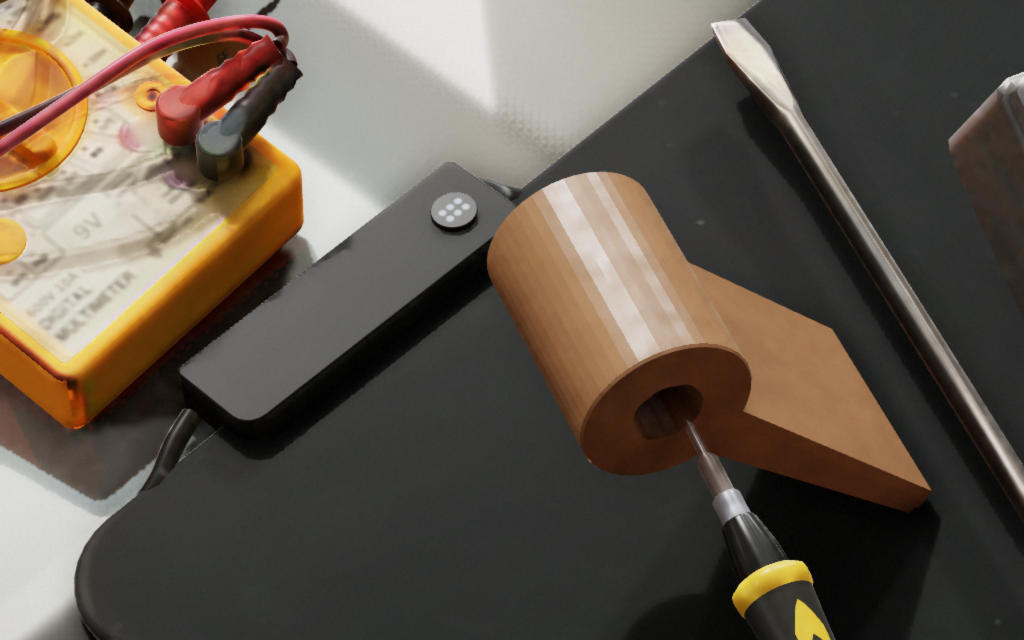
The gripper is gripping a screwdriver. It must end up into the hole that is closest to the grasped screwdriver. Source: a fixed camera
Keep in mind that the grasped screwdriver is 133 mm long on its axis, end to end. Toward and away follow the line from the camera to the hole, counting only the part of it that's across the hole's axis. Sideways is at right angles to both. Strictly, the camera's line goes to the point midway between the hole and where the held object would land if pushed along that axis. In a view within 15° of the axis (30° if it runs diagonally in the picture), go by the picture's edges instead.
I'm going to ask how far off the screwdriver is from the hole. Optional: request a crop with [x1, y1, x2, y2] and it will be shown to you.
[560, 300, 790, 530]
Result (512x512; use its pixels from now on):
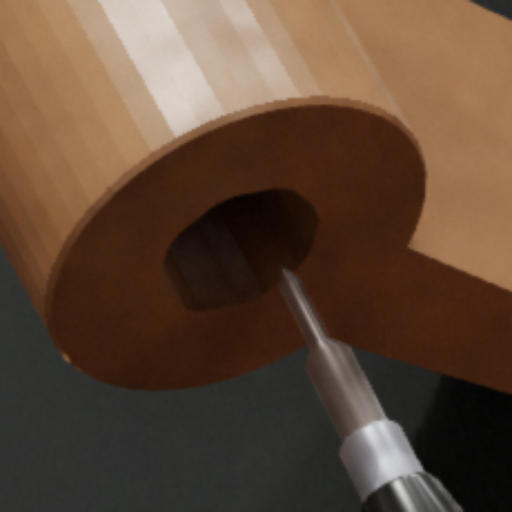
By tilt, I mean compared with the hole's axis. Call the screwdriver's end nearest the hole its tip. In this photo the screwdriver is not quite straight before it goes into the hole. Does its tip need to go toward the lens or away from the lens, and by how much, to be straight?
Away from the lens, 11°
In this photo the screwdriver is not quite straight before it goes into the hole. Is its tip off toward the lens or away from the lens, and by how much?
Toward the lens, 11°
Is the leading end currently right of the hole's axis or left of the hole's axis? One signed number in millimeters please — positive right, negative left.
2.2
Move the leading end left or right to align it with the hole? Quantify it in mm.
2.2 mm left
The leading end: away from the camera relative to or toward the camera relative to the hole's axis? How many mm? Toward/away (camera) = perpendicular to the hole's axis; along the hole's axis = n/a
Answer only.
3.2 mm away
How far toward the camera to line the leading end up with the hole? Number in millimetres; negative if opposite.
3.2
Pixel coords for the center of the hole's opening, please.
(239, 250)
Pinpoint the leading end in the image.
(280, 264)
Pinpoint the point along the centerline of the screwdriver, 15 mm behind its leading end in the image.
(359, 420)
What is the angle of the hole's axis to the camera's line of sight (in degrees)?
55
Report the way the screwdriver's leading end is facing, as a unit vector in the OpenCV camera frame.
[-0.39, -0.81, 0.44]
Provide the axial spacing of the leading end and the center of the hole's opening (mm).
0.9
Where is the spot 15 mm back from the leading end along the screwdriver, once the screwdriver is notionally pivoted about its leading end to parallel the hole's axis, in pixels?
(357, 401)
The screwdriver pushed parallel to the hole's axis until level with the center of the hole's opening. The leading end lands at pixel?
(275, 256)
